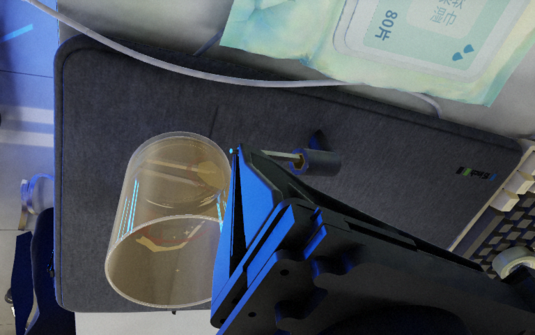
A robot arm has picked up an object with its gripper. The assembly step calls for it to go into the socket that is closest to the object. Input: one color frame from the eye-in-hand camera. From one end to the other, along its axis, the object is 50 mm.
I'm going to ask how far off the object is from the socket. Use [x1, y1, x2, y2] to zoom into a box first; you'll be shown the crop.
[250, 110, 350, 210]
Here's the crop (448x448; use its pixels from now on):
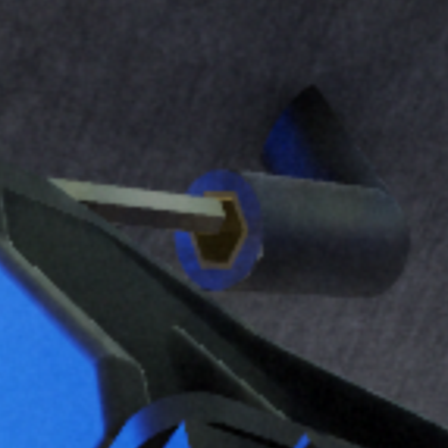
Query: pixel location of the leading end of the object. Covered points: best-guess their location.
(211, 216)
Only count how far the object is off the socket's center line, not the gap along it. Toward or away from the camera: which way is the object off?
Toward the camera
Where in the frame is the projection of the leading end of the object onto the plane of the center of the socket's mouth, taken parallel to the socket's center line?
(226, 218)
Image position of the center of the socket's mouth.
(217, 230)
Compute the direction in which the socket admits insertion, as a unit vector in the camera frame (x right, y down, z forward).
[0.75, 0.05, 0.66]
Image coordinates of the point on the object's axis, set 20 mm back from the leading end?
(103, 204)
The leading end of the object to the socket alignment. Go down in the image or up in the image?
Down
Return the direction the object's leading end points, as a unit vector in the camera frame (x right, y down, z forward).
[0.76, 0.06, 0.65]
